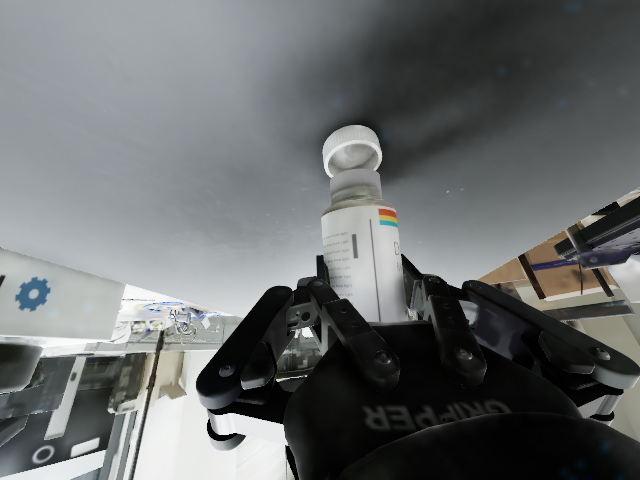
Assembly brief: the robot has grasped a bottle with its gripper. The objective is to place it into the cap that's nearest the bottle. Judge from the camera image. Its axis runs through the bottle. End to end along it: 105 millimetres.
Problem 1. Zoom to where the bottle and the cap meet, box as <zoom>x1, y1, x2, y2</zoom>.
<zoom>220, 60, 520, 360</zoom>
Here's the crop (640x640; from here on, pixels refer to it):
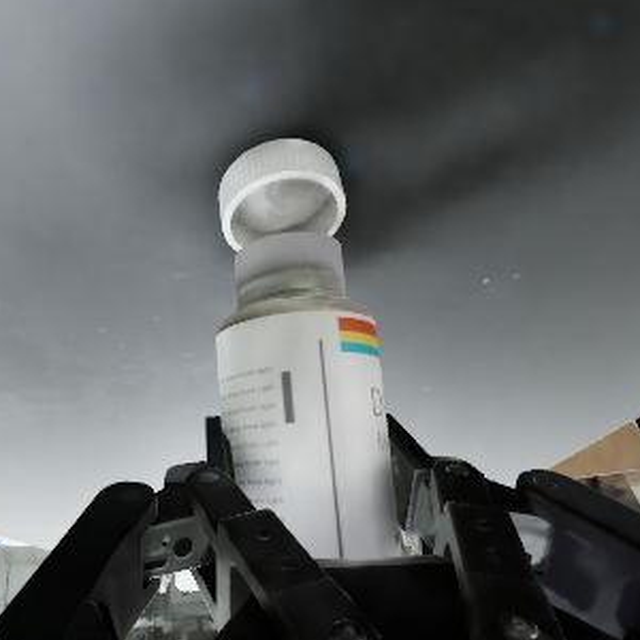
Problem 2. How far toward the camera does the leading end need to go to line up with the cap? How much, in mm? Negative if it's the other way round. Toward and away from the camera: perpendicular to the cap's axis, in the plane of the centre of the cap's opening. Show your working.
Leading end at (286, 255), cap at (283, 220)
Gap along the axis ≈ 7.6 mm
Pushed straight in, it lands at (283, 238)
Its miss has a component of 16.6 px away from the camera
Scale that way ≈ 2.06 px/mm
Offset = 16.6 / 2.06 = 8.1 mm
=> 8.1
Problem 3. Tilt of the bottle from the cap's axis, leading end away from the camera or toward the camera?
Toward
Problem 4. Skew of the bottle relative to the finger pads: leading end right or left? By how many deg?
Left, 2°
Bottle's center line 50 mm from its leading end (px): (300, 405)
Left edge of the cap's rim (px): (230, 233)
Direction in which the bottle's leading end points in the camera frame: [-0.06, -0.98, 0.16]
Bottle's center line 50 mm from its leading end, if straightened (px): (312, 393)
